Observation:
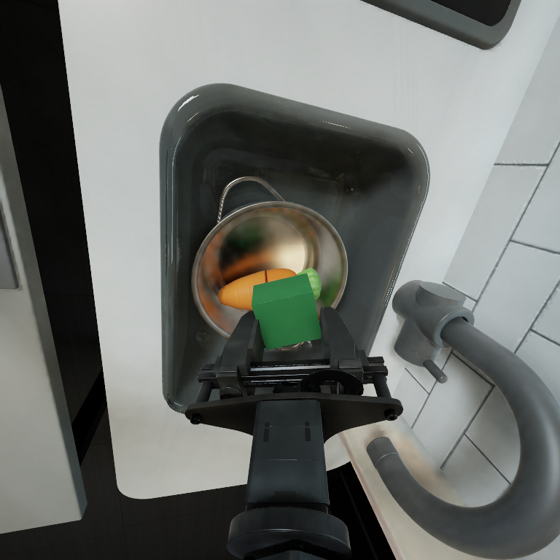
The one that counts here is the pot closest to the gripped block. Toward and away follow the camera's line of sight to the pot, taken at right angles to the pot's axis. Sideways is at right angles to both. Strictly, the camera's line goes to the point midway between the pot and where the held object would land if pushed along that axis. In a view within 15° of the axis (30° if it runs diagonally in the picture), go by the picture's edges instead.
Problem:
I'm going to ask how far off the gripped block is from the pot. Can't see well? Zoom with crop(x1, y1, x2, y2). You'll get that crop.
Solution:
crop(100, 160, 380, 440)
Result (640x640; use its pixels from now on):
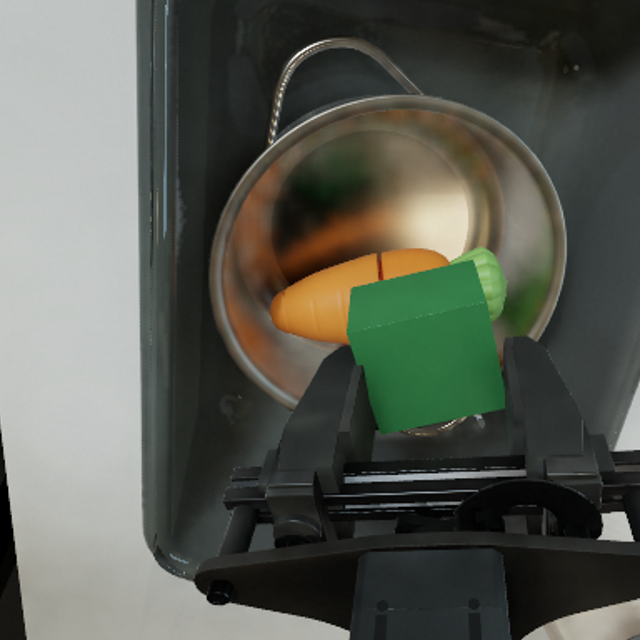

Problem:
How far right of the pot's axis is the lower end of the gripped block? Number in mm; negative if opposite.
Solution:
1.0

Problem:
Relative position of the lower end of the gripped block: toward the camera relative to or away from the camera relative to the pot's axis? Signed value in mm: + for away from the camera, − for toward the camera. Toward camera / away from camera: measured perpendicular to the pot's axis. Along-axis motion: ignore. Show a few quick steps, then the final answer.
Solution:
Leading end at (424, 323), pot at (400, 282)
Gap along the axis ≈ 16.3 mm
Pushed straight in, it lands at (412, 300)
Its miss has a component of 21.5 px away from the camera
Scale that way ≈ 2.58 px/mm
Offset = 21.5 / 2.58 = 8.3 mm
Answer: 8.3

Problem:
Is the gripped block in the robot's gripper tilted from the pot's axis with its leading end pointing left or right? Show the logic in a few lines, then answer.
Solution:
Leading end at (424, 323)
20 mm back along its center line: (429, 359)
If it were straight, that would be at (442, 356)
The difference has a component of 13.0 px left
At about 3.48 px/mm, that's 13.0 / 3.48 = 3.7 mm
Its tail end leans asin(3.7 / 20) = 11° that way, so its leading end points right
Answer: right

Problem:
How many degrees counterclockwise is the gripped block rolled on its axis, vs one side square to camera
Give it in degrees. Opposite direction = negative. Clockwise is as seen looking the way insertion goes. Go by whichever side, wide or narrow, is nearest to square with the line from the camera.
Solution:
7

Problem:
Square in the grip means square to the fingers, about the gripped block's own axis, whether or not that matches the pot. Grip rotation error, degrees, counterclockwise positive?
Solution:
+7°

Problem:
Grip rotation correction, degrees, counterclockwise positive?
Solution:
-7°
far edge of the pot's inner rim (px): (462, 401)
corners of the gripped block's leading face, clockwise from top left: (350, 287), (473, 259), (493, 356), (381, 381)
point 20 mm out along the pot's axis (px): (414, 310)
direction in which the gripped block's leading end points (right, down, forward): [-0.05, -0.45, 0.89]
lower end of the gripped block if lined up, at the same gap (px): (411, 304)
